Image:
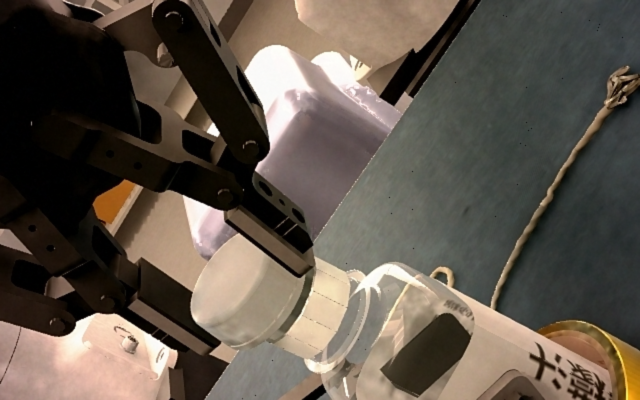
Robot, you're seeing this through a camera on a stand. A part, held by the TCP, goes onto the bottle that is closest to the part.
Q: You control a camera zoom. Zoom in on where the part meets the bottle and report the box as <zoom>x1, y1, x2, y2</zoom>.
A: <zoom>180, 190, 390, 400</zoom>
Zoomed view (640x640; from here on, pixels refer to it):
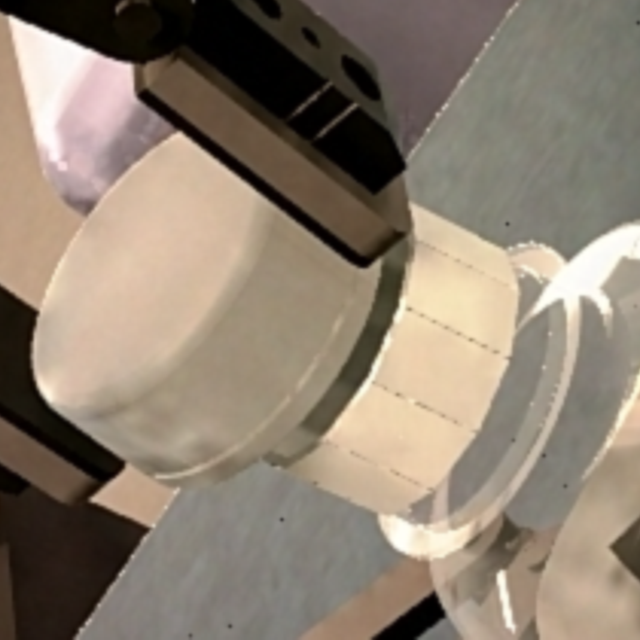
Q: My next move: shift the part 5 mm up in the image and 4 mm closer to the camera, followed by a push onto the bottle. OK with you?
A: Not yet. Swing the part's rear end 9.0° down in the image and 7.4° farther from the camera, pivoting on its leading end. Then make that move, and push it straight on.
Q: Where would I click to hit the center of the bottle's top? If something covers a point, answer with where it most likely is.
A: (329, 329)
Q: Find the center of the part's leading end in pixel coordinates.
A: (257, 338)
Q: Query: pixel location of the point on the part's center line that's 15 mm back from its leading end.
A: (164, 270)
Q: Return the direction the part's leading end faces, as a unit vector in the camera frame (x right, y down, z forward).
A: [0.68, 0.56, 0.47]
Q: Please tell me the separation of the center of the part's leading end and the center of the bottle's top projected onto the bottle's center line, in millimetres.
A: 6 mm
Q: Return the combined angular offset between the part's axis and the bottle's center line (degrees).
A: 11.6°
